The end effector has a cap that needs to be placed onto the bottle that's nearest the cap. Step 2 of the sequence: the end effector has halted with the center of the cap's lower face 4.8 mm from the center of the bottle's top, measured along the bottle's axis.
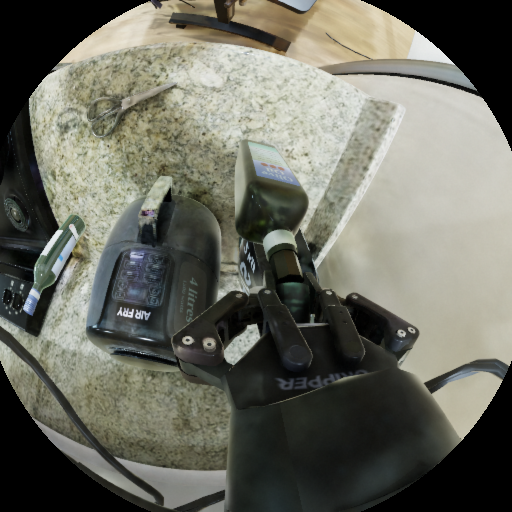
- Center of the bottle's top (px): [289, 283]
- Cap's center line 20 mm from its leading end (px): [290, 312]
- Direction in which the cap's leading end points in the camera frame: [0.04, -0.90, 0.44]
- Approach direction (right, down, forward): [-0.10, -0.74, 0.67]
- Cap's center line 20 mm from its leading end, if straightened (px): [295, 309]
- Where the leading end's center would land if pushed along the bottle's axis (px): [289, 283]
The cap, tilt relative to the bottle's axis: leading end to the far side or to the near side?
Near side
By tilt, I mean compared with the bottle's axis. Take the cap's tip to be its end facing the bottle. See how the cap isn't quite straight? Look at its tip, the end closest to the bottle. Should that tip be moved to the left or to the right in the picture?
Left
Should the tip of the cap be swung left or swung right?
It should be swung left.
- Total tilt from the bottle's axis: 18 degrees
